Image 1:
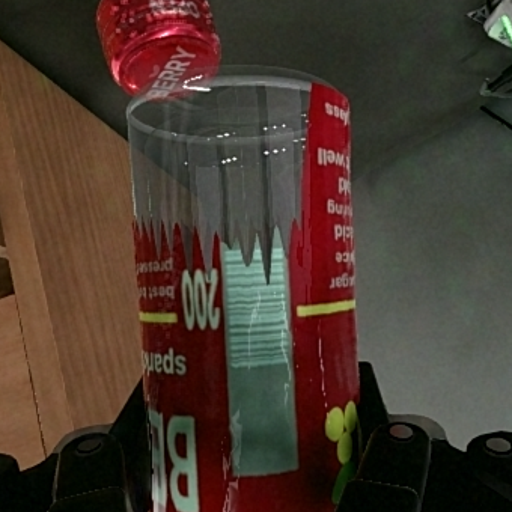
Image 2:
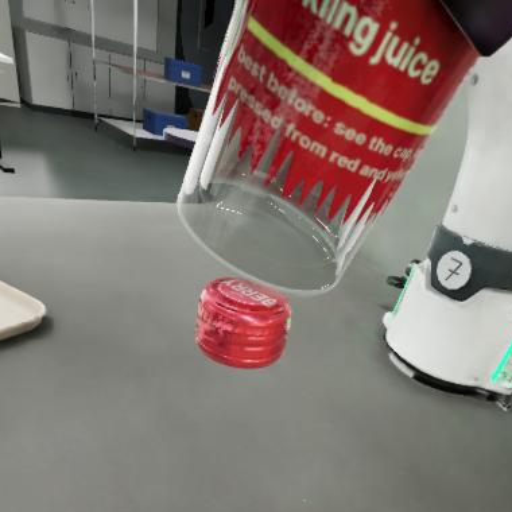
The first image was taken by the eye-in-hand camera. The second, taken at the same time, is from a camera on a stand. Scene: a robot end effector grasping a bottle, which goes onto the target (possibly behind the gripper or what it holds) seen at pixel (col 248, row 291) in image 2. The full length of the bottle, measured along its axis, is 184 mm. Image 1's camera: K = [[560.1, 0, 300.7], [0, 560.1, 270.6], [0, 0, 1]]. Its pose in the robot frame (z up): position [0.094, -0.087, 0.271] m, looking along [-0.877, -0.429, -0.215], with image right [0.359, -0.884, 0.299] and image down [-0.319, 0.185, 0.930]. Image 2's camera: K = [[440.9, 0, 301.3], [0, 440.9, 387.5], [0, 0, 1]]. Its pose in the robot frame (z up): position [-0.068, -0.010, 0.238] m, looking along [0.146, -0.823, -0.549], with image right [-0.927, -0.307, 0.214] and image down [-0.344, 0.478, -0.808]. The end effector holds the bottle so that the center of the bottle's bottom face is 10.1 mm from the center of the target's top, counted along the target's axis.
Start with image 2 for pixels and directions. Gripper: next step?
Swing the bottle's back end 13 degrees left and 14 degrees to the far side, pivoting on its leading end. Move the bottle 1.2 mm left and 14.3 mm to the near side. Then slide it straight on.
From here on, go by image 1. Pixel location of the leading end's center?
[238, 98]
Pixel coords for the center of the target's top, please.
[170, 74]
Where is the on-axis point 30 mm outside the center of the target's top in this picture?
[202, 183]
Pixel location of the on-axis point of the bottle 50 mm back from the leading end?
[248, 299]
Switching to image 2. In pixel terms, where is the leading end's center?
[260, 244]
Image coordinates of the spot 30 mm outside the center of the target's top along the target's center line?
[265, 184]
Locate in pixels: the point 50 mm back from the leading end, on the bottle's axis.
[339, 72]
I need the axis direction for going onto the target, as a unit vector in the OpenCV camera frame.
[-0.21, 0.81, 0.55]
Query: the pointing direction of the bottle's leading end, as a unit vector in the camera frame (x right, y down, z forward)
[-0.44, 0.59, 0.68]
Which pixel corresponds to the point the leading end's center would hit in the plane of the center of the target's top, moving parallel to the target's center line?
[255, 275]
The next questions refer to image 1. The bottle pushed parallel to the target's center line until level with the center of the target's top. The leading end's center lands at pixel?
[227, 63]
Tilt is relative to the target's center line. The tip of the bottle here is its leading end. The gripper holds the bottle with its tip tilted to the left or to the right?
The tip is tilted to the right.
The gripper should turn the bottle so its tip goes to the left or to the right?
So the tip goes to the left.
